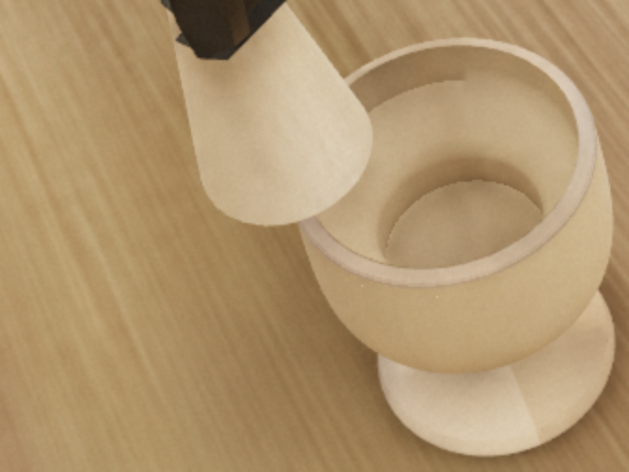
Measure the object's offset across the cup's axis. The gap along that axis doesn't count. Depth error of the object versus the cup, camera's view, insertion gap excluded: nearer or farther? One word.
nearer
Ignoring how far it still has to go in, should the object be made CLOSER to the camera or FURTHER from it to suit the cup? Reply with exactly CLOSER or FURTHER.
FURTHER
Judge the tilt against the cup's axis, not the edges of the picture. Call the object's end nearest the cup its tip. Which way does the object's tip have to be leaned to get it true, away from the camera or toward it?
Toward
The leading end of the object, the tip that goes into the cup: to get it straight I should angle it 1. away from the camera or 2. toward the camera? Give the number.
2
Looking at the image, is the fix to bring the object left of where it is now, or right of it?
The fix is to bring it right.
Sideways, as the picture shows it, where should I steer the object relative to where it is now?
Further right
